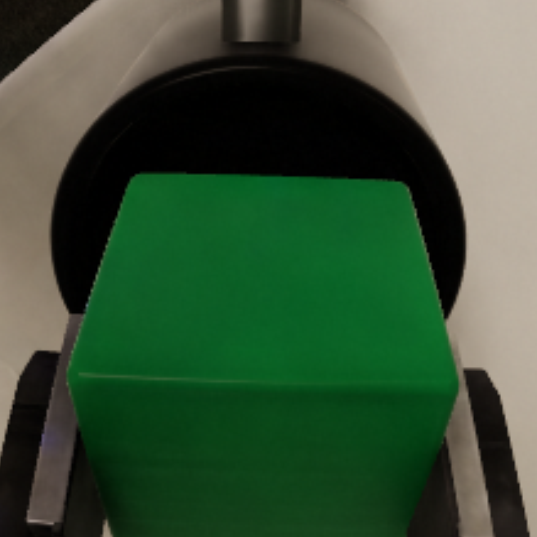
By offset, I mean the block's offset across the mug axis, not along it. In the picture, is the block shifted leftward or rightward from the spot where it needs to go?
It's shifted rightward.

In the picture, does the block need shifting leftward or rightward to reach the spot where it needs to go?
It needs shifting leftward.

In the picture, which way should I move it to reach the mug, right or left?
left

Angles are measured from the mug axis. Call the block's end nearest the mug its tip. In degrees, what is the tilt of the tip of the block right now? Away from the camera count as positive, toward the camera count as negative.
-7°
